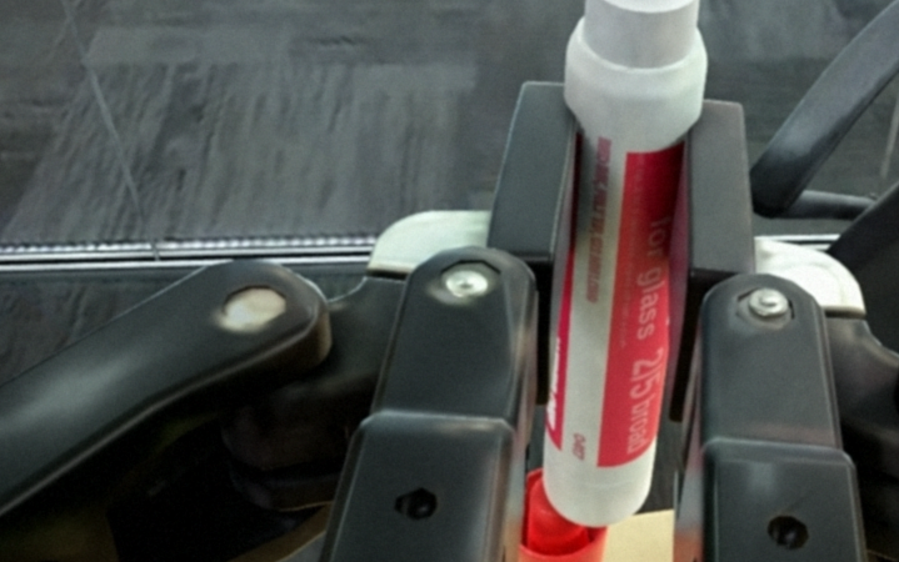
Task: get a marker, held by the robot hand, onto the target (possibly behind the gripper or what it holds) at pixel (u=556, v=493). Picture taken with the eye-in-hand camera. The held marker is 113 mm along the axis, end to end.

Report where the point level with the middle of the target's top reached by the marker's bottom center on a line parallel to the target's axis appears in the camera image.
(596, 487)
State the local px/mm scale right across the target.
5.9
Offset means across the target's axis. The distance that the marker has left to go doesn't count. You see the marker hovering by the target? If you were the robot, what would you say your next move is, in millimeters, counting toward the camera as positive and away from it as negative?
+0.9 mm
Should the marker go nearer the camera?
Yes
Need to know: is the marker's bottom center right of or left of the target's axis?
Right
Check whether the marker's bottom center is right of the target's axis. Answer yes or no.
Yes
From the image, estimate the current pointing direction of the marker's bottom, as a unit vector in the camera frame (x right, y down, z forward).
[-0.10, 0.71, 0.69]
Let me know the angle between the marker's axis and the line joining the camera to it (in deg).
34°
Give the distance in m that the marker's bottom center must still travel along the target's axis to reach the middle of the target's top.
0.0016 m
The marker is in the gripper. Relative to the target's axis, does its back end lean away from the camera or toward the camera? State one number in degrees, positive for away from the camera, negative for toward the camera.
-1
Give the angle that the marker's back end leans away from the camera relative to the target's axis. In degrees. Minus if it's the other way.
-1
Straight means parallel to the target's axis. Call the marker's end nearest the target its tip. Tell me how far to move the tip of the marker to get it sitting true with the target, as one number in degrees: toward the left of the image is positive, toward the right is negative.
-3°
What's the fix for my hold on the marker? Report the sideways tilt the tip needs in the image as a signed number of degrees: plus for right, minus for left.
3°
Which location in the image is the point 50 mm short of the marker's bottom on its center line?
(615, 282)
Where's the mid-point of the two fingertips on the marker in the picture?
(627, 152)
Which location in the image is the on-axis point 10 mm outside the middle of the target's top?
(554, 458)
